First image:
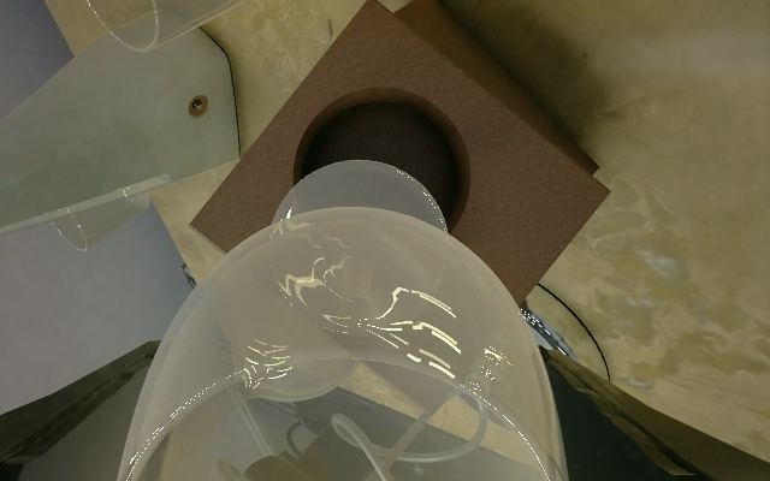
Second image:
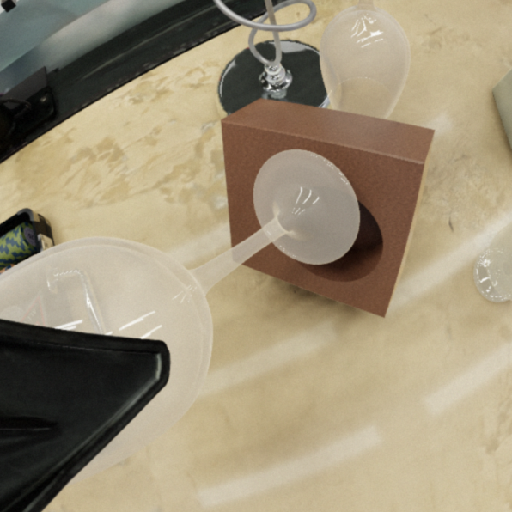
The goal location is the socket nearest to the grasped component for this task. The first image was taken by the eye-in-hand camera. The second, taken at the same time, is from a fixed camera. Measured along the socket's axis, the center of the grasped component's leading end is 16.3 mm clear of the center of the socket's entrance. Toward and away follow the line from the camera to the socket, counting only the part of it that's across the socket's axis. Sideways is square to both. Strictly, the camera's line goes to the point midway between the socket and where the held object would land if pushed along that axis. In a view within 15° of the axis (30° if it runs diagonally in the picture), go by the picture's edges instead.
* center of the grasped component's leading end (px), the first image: [359, 249]
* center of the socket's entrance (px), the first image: [382, 176]
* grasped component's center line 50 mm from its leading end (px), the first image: [357, 281]
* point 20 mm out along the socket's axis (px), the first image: [383, 174]
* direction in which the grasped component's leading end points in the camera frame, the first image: [-0.02, -0.21, 0.98]
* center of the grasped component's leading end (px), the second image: [304, 208]
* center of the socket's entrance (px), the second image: [328, 237]
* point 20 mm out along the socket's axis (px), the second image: [315, 255]
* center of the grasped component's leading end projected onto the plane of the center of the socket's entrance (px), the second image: [315, 195]
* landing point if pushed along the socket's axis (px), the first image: [359, 247]
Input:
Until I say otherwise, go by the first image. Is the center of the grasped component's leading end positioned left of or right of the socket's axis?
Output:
left
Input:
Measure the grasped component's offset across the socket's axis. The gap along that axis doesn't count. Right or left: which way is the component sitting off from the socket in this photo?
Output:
left
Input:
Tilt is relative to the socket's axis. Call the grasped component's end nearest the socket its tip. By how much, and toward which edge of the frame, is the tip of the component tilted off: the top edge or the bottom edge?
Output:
10° toward the top edge
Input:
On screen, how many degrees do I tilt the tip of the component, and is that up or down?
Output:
10°, down
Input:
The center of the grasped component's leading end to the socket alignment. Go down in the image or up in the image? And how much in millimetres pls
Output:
up, 29.8 mm
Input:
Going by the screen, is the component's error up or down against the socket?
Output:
The error is down on the screen.
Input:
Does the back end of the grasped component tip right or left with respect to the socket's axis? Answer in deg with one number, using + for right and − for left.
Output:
0
